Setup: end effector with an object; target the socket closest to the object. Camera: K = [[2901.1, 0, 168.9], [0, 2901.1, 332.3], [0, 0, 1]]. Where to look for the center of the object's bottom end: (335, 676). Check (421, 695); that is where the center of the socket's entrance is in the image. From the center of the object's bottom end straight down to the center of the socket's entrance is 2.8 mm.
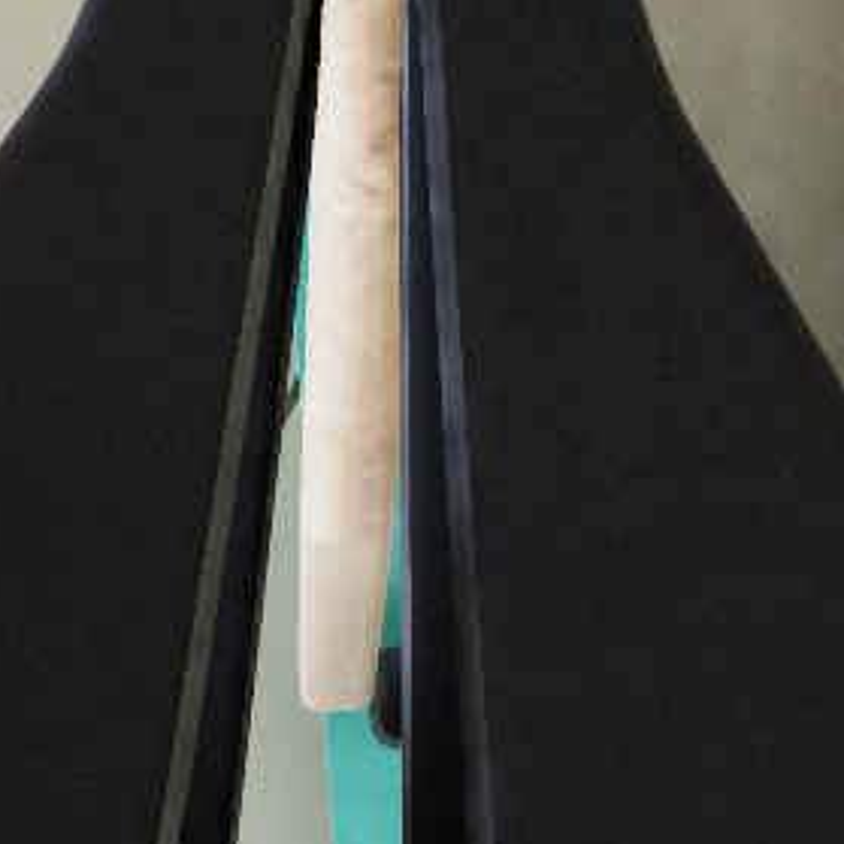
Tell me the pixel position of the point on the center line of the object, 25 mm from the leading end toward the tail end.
(338, 630)

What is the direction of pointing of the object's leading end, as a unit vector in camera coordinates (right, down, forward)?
[0.05, 0.31, 0.95]

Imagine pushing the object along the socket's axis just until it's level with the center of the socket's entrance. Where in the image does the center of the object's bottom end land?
(338, 680)

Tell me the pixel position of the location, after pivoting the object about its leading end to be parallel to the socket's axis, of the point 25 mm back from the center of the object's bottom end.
(310, 631)

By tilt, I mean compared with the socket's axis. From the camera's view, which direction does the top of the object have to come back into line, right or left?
Left

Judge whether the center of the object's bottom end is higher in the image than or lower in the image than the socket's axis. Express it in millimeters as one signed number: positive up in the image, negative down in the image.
2.0

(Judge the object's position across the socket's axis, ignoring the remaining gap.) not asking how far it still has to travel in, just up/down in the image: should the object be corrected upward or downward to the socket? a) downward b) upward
a

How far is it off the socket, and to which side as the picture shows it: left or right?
9.6 mm to the left

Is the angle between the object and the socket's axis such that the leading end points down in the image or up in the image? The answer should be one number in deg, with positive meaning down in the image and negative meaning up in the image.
0
